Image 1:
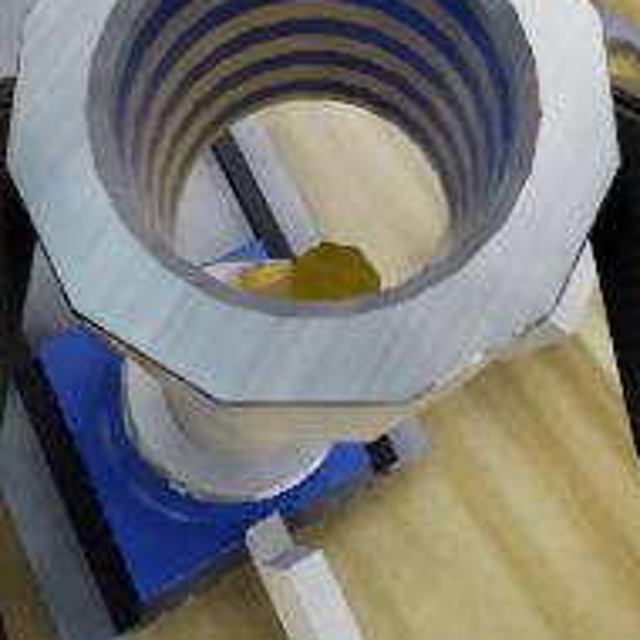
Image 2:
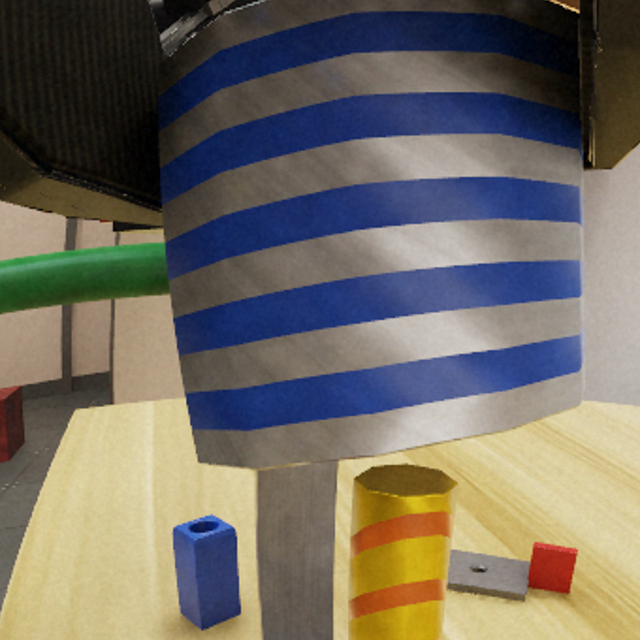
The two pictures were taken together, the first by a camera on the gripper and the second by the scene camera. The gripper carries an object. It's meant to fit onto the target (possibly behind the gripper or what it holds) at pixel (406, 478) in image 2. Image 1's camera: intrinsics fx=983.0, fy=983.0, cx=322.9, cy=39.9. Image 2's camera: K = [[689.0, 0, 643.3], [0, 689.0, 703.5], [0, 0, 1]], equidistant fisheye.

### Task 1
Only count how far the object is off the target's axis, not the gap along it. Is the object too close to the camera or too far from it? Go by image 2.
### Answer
Too far
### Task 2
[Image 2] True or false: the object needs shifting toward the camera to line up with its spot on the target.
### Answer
True
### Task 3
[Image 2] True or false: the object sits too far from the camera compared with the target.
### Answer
True
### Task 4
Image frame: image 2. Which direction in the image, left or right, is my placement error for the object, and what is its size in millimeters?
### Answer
Left, 3 mm
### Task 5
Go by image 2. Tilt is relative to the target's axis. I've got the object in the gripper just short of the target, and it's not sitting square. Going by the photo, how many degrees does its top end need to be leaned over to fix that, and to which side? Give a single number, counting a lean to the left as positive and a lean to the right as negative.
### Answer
-12°
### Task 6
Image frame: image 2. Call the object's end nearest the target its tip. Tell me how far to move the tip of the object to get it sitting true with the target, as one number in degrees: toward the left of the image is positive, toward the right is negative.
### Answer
12°
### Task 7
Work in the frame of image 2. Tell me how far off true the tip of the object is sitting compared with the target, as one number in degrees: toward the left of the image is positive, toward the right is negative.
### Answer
-12°
